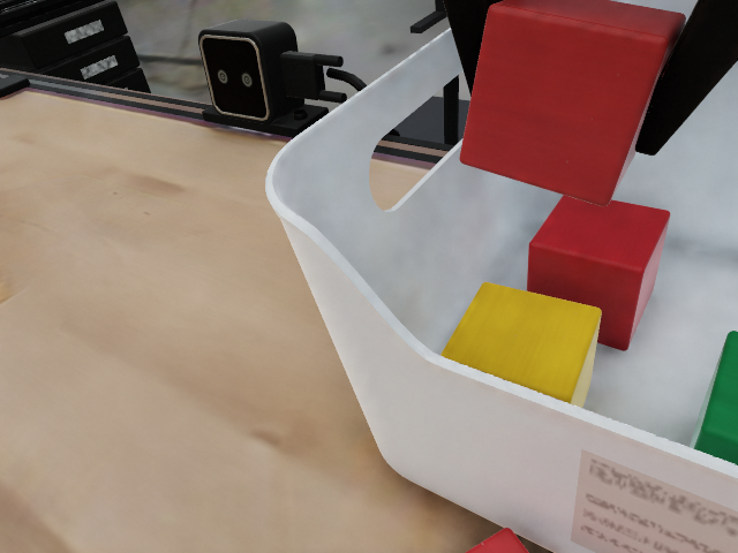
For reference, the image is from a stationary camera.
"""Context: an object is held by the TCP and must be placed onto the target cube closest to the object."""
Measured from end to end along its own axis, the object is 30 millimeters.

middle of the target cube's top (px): (521, 331)
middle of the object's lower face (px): (548, 161)
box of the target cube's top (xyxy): [435, 278, 603, 399]
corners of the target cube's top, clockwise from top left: (482, 278), (603, 306), (571, 399), (435, 358)
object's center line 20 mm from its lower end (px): (576, 65)
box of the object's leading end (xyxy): [456, 124, 633, 210]
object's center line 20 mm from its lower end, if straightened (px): (555, 67)
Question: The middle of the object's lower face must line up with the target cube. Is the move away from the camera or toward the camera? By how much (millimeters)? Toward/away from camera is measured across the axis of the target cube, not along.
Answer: 15.2 mm toward
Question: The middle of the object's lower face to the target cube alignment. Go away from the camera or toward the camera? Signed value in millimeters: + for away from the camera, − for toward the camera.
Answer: -15.2
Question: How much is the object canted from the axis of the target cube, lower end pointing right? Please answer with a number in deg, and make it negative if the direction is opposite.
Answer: -11
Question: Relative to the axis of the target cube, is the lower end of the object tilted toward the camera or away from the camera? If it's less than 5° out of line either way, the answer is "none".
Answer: toward
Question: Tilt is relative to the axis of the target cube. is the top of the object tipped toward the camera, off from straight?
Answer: no
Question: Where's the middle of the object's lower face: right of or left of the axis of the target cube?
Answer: right
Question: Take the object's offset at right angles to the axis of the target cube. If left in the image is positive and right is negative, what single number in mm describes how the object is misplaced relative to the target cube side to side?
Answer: -3.8 mm
